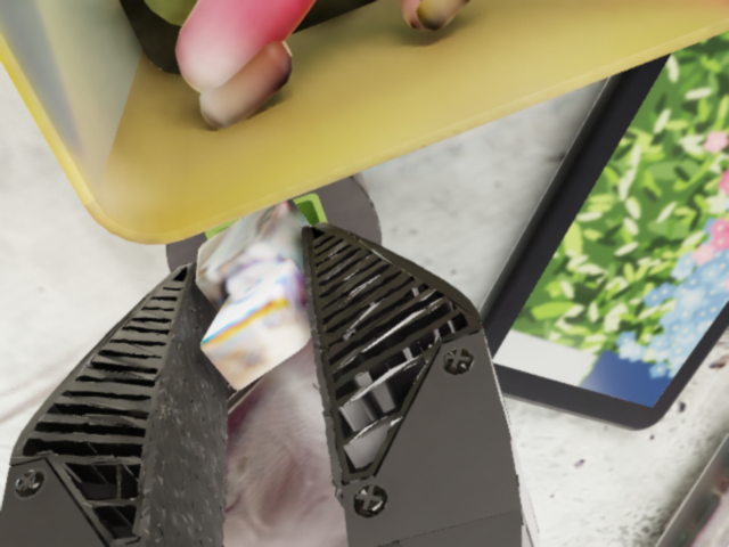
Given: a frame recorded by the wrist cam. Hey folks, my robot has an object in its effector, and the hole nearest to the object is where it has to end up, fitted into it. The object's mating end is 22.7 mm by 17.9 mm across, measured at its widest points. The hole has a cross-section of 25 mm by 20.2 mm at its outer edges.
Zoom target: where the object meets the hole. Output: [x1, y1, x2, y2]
[90, 60, 470, 440]
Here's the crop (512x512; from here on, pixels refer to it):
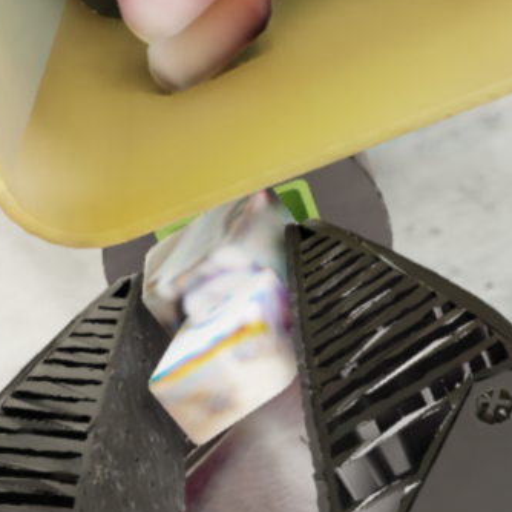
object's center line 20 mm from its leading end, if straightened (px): (241, 321)
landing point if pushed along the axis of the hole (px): (230, 196)
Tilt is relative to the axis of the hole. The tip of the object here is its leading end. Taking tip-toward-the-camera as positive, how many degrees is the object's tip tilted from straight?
-7.2 degrees
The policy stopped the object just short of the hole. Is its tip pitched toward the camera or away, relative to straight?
Its tip is pitched away from the camera.
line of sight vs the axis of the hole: 28.4°
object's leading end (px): (236, 255)
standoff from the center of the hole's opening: 22.0 mm
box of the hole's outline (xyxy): [164, 186, 332, 322]
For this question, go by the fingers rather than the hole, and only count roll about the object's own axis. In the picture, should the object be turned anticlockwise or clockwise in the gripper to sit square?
clockwise
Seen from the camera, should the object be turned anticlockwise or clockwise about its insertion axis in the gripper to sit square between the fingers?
Clockwise
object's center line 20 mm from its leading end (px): (243, 305)
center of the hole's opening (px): (250, 256)
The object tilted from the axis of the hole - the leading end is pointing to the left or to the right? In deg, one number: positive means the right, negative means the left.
-1.4
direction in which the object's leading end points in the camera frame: [-0.16, -0.38, 0.91]
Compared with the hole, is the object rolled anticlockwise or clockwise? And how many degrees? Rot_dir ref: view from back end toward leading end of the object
13.8° anticlockwise
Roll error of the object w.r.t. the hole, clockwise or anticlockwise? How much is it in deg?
13.8° anticlockwise
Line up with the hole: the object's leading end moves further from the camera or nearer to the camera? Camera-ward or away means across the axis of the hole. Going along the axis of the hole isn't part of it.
further
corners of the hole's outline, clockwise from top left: (164, 231), (298, 186), (332, 279), (205, 322)
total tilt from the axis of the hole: 7.4°
